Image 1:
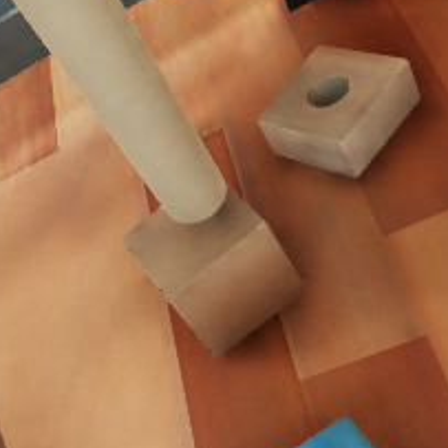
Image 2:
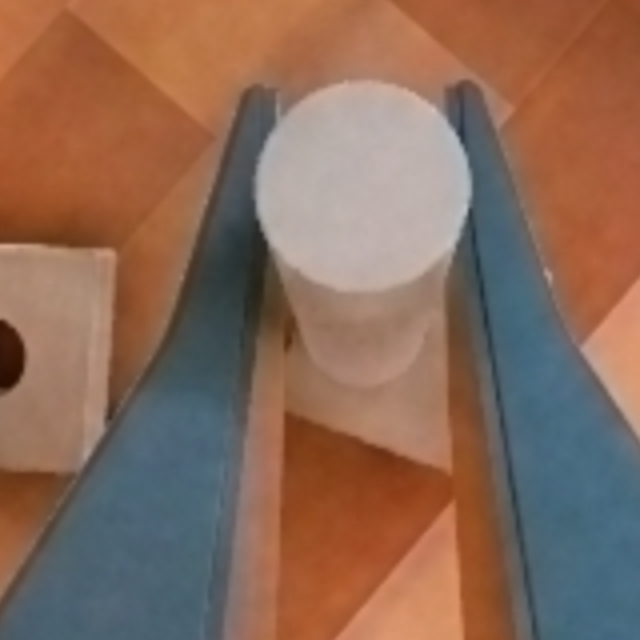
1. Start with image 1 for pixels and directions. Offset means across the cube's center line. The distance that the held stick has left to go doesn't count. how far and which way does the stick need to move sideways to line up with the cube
6 mm left
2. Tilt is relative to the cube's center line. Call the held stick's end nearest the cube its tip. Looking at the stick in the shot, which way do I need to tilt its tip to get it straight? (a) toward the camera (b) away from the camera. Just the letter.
a
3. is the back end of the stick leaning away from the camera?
no
